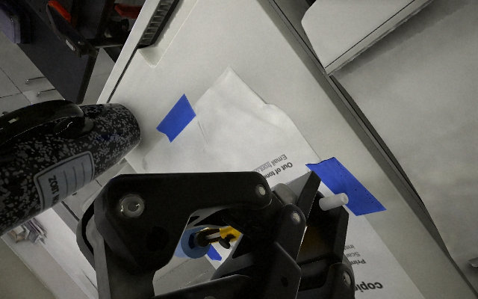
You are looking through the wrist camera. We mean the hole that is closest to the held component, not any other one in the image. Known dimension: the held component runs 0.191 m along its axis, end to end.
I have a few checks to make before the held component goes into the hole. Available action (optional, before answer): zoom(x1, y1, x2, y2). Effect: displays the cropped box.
zoom(170, 190, 270, 290)
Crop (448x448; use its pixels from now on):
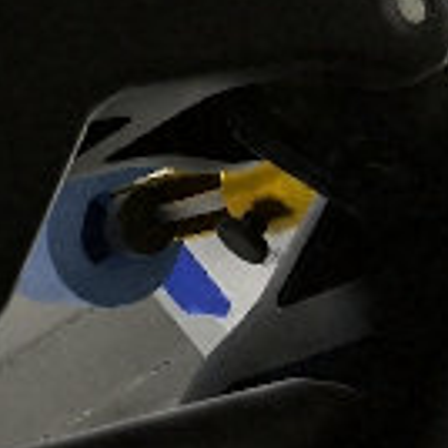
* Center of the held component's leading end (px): [135, 220]
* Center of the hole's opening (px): [117, 228]
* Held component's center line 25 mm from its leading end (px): [175, 208]
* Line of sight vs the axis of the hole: 19°
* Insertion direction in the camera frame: [-0.48, 0.34, 0.81]
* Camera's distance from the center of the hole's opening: 29.3 cm
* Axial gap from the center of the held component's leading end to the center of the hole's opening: 7.2 mm
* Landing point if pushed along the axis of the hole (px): [125, 221]
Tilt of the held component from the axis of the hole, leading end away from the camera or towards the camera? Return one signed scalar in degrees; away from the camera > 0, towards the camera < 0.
-1
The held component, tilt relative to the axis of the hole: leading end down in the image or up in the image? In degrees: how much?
3° down
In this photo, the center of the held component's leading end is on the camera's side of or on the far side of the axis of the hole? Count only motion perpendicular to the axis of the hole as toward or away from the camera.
Far side
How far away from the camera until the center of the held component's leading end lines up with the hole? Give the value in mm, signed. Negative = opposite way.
-2.0
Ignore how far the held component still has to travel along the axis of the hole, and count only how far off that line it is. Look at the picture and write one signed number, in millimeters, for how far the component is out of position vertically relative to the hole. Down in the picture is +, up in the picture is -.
-1.4 mm
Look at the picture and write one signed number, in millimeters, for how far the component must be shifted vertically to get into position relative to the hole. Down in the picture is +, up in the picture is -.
+1.4 mm
